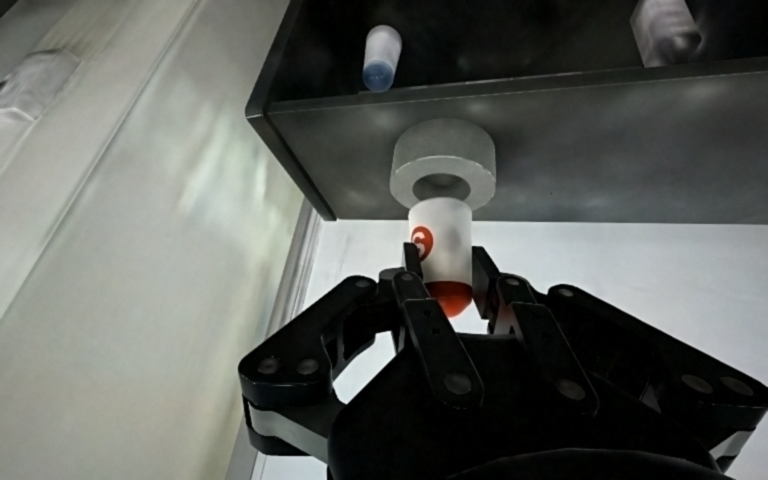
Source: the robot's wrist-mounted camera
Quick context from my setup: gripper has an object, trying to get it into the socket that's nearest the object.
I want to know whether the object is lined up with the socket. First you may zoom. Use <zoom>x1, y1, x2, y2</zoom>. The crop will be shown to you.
<zoom>330, 100, 590, 360</zoom>
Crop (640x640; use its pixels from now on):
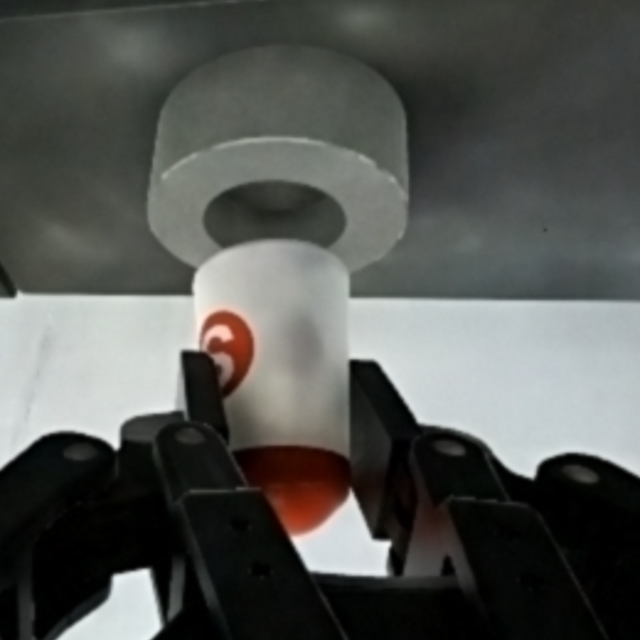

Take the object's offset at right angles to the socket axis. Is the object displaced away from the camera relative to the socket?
No

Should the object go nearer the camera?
No

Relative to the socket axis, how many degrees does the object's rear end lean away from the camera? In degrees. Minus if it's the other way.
-0.5

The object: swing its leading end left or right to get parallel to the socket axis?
Right

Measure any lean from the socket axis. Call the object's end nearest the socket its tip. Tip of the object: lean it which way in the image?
Right

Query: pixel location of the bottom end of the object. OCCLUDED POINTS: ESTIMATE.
(269, 277)

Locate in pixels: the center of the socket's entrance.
(273, 223)

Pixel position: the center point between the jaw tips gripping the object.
(270, 393)

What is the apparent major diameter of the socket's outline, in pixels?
144

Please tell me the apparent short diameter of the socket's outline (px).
80

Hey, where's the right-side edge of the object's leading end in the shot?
(346, 274)

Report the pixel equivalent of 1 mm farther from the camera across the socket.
2.2

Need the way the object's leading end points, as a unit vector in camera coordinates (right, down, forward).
[0.03, -0.90, 0.43]

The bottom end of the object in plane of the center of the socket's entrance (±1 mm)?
No

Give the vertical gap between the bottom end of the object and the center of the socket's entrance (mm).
22.0

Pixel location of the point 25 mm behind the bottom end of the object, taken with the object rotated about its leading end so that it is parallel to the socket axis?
(263, 375)

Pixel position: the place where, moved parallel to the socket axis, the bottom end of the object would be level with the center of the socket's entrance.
(273, 199)
